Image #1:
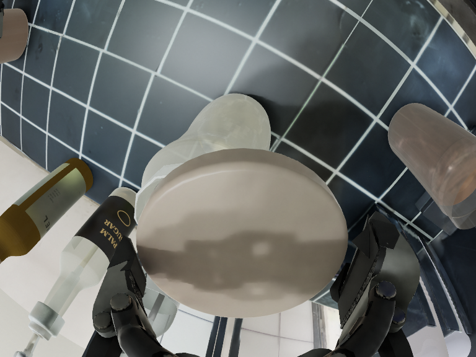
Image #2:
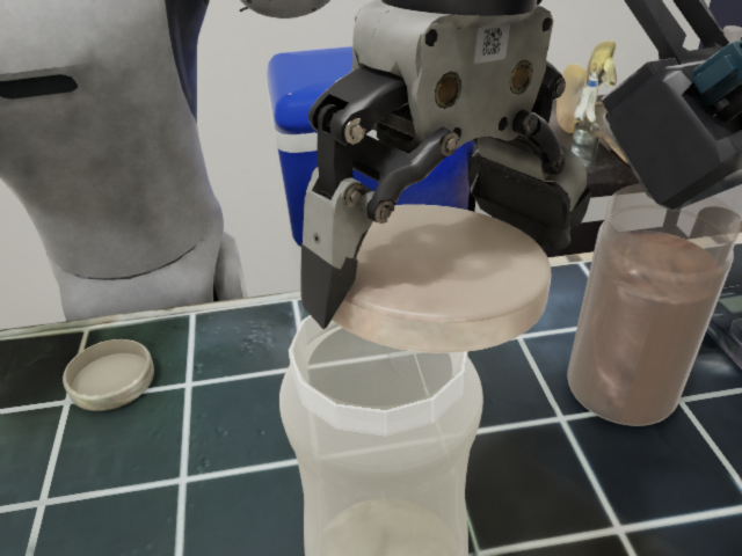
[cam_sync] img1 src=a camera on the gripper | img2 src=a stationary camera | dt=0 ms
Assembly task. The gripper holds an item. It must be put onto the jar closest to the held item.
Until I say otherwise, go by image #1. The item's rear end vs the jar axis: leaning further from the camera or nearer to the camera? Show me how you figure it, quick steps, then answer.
Leading end at (242, 241)
10 mm back along its center line: (242, 254)
If it were straight, that would be at (239, 255)
The difference has a component of 1.1 px nearer to the camera
At about 1.32 px/mm, that's 1.1 / 1.32 = 0.8 mm
Its rear end leans asin(0.8 / 10) = 5° that way, so its leading end points further from the camera
Answer: nearer

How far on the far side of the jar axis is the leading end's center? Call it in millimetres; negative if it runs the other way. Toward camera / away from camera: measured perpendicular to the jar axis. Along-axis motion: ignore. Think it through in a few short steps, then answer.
Image #1: leading end at (242, 241), jar at (190, 229)
Image #2: leading end at (426, 285), jar at (378, 344)
Let g be the gap along the axis, d the offset away from image #1's camera, and s the offset to the right in image #1
s ≈ 30.3 mm
In image #1 it looks -4.4 mm out along the axis: 0.72 g + 0.69 d - 0.1 s = -4.4
In image #2 it looks 26.0 mm out along the axis: 0.74 g - 0.63 d + 0.25 s = 26.0
Solving: g = 12.3 mm, d = -14.8 mm
Answer: -14.8

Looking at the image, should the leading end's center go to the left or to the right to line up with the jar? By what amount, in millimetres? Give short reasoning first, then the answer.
Leading end at (242, 241), jar at (190, 229)
Gap along the axis ≈ 12.3 mm
Pushed straight on, it lands at (244, 226)
Its miss has a component of 51.2 px to the right
Scale that way ≈ 1.69 px/mm
Offset = 51.2 / 1.69 = 30.3 mm
Answer: left, 30.3 mm

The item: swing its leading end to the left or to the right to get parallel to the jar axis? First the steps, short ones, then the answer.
Leading end at (242, 241)
10 mm back along its center line: (242, 254)
If it were straight, that would be at (239, 255)
The difference has a component of 2.0 px to the right
At about 1.96 px/mm, that's 2.0 / 1.96 = 1.0 mm
Its rear end leans asin(1.0 / 10) = 6° that way, so its leading end points to the left
Answer: right
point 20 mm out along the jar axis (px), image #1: (180, 252)
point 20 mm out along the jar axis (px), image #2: (377, 309)
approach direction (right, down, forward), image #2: [0.03, 0.80, 0.60]
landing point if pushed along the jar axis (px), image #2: (426, 306)
